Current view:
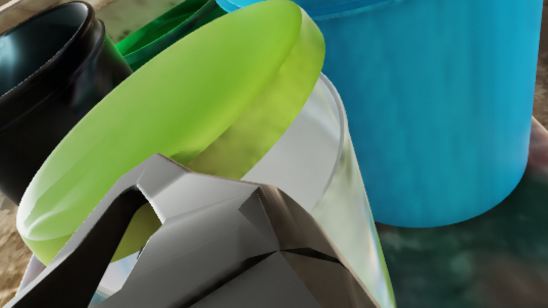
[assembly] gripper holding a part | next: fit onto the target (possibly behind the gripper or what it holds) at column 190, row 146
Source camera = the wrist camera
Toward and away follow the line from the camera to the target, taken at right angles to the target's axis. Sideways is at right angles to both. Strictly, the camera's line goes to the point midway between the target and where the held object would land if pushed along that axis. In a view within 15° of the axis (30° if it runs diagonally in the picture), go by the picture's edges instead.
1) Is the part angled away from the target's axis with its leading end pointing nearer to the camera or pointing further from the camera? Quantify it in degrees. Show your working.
If it were straight, the part would be seen about 56° from end-on
It's seen about 71° from end-on
Its upper end leans 71 - 56 = 15° further from the camera, so its leading end points nearer to the camera
Answer: 15 degrees nearer
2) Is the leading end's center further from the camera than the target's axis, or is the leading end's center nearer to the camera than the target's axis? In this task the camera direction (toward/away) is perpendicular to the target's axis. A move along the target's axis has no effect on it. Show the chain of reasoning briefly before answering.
Leading end at (170, 120), target at (190, 146)
Gap along the axis ≈ 19.5 mm
Pushed straight on, it lands at (191, 150)
Its miss has a component of 3.9 px nearer to the camera
Scale that way ≈ 1.42 px/mm
Offset = 3.9 / 1.42 = 2.7 mm
Answer: nearer
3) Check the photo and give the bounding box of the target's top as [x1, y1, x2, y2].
[60, 50, 346, 301]
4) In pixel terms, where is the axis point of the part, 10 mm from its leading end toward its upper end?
(156, 102)
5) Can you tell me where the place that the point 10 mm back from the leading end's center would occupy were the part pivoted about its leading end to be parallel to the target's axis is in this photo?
(159, 103)
